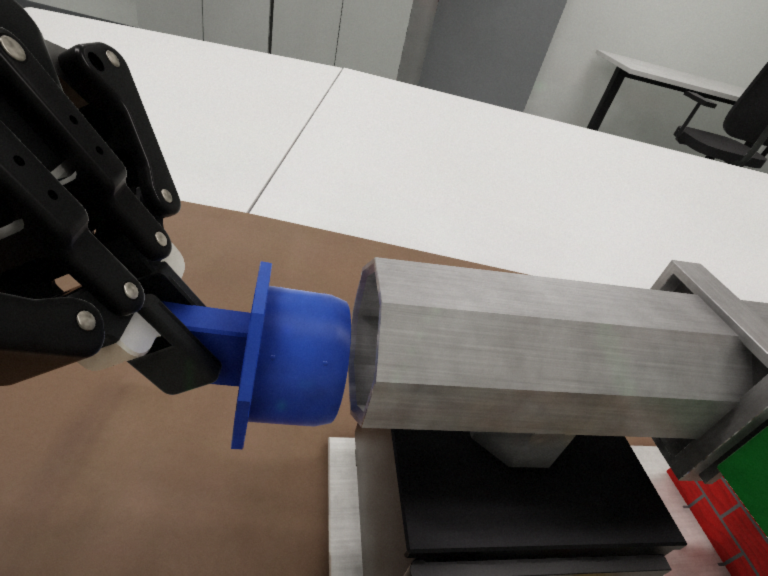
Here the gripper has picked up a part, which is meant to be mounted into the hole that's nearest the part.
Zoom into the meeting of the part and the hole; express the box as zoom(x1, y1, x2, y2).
zoom(120, 170, 500, 550)
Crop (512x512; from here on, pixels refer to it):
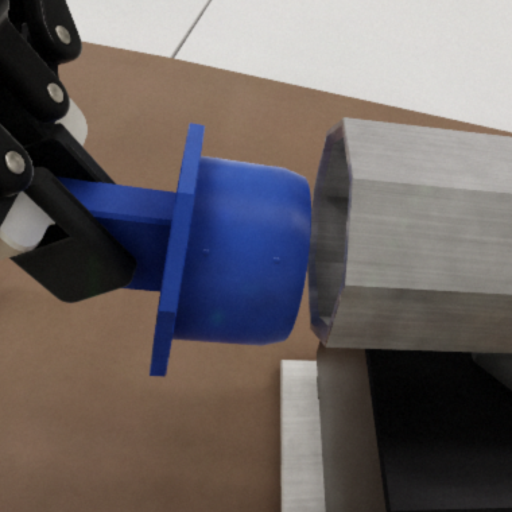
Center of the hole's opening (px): [325, 228]
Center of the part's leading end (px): [292, 256]
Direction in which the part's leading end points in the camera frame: [0.96, 0.15, 0.25]
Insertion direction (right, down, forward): [0.97, 0.10, 0.21]
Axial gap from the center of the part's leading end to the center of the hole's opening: 7.5 mm
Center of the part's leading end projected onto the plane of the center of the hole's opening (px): [318, 258]
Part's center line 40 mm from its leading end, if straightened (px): [143, 247]

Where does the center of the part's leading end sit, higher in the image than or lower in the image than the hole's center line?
Lower

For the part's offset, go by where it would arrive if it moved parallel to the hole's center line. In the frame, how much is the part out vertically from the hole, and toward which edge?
8.3 mm, toward the bottom edge

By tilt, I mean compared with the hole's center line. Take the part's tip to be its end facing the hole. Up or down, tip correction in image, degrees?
Up 3°

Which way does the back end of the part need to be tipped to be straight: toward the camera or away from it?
The back end needs to be tipped away from the camera.
